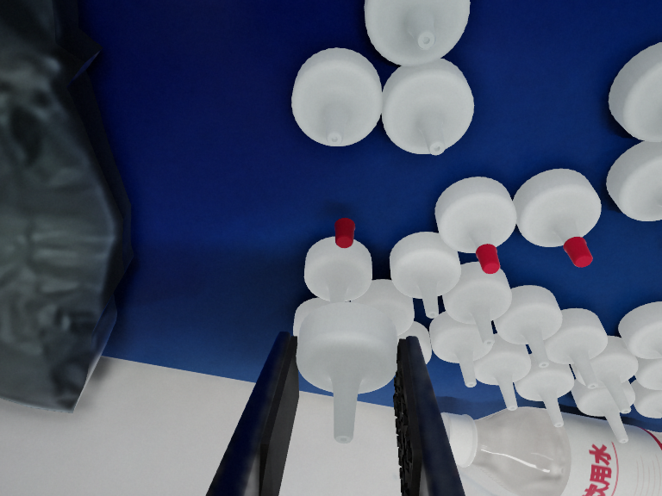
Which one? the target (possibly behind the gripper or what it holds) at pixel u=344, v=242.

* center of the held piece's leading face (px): (348, 334)
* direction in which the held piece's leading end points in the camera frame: [0.06, -0.65, 0.76]
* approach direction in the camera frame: [0.04, -0.65, 0.75]
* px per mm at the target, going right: 2.7
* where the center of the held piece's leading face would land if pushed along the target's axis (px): (349, 268)
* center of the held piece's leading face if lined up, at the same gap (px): (342, 308)
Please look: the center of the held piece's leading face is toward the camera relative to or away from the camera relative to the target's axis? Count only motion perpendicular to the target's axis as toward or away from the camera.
away
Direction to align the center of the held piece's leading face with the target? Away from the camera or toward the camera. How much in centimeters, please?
1.31 cm toward
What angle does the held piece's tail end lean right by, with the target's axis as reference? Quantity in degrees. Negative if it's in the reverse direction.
-1
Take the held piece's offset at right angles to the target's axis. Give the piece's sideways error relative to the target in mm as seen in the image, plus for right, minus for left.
+2.0 mm
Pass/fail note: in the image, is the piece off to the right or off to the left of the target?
Off to the right
